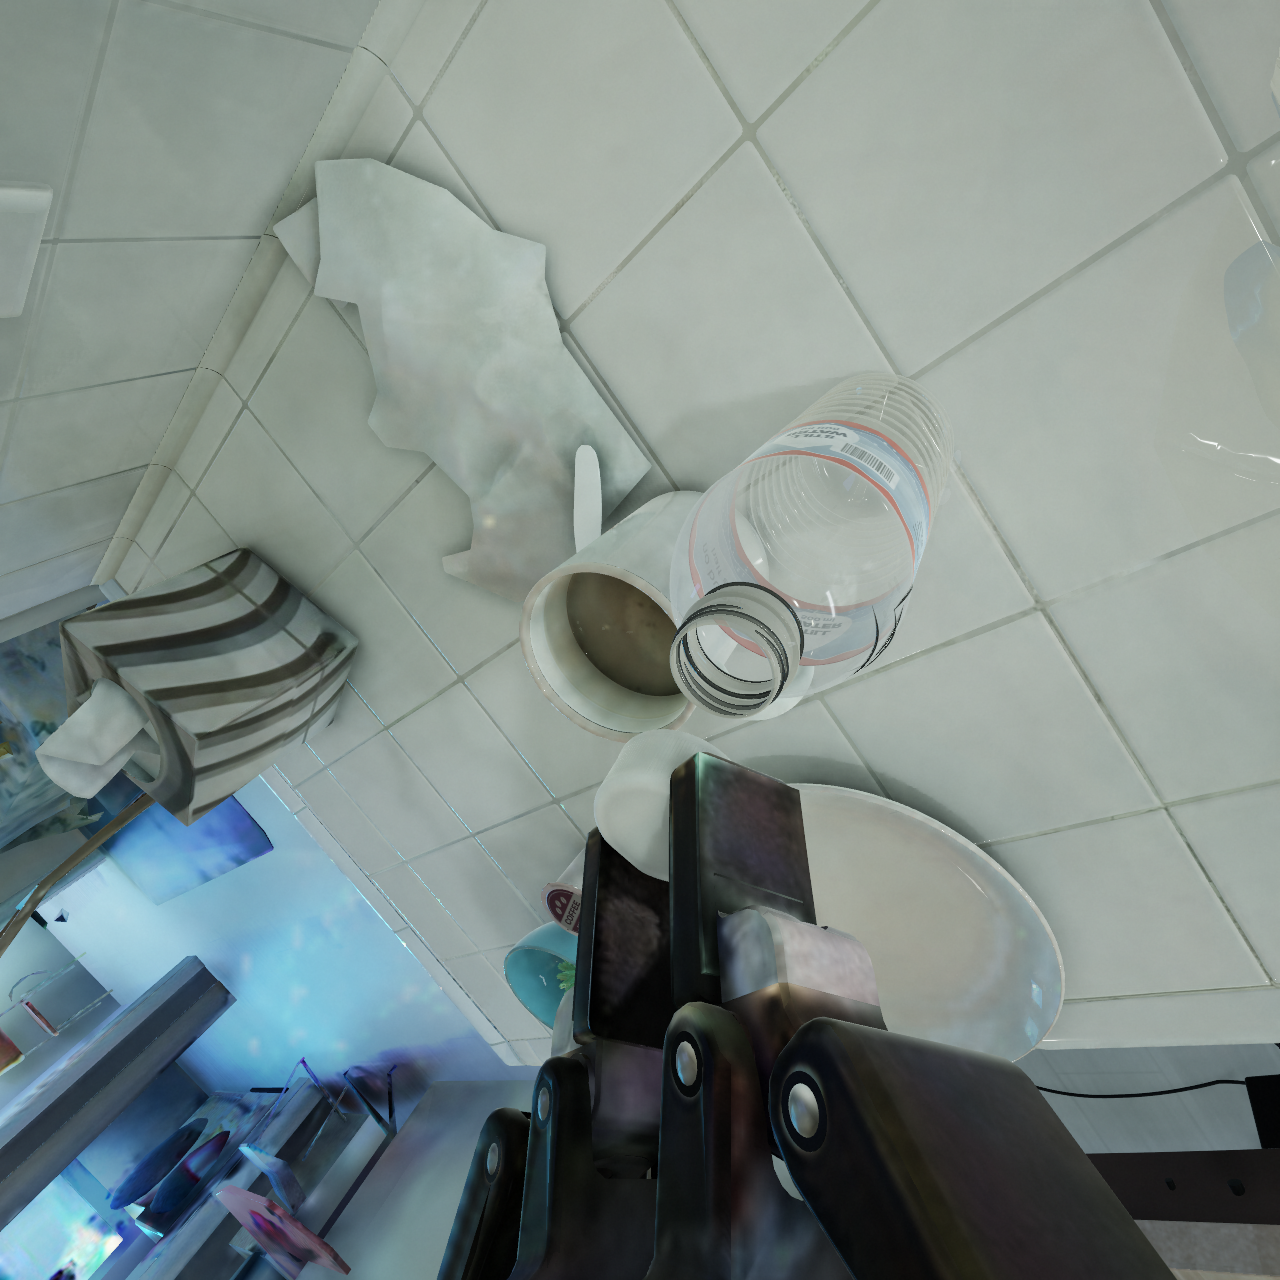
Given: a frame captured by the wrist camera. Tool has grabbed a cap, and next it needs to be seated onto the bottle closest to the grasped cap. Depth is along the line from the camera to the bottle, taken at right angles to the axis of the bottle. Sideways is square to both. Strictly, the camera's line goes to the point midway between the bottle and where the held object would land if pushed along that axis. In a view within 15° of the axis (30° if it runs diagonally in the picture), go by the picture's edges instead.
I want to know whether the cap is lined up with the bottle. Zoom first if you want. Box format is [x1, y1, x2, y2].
[510, 540, 870, 900]
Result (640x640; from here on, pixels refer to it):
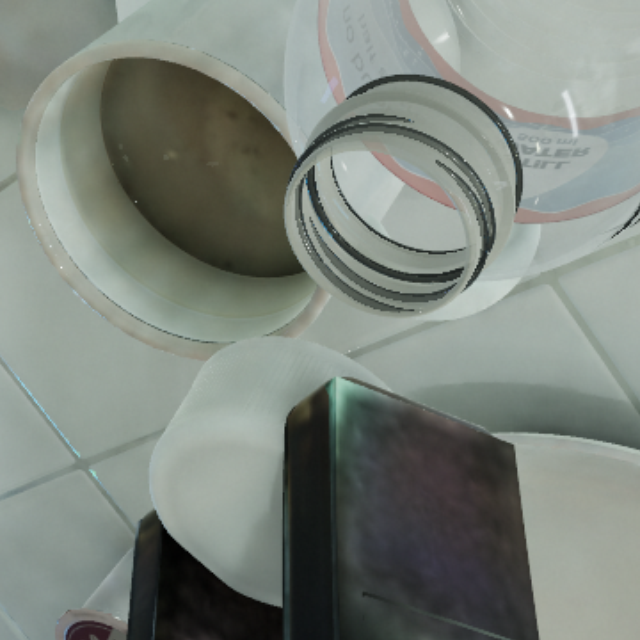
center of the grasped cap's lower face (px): [306, 434]
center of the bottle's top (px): [375, 234]
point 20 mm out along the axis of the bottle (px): [311, 328]
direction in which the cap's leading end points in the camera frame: [0.39, -0.51, 0.77]
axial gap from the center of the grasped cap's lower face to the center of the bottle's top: 26.1 mm
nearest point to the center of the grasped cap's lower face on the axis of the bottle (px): [288, 361]
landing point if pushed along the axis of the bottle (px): [389, 300]
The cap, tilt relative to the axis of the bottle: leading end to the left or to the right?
left
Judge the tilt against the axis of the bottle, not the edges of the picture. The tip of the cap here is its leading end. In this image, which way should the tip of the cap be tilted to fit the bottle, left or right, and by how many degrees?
Right, 3 degrees
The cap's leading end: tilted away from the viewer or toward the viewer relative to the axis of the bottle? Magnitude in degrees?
toward, 1°
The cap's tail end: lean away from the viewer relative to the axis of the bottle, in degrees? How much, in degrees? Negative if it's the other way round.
1
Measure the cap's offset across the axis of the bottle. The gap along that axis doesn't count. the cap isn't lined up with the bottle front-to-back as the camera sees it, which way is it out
back, away from the camera
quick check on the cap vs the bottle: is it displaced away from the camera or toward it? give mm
away from the camera, 7.3 mm
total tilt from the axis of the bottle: 4°
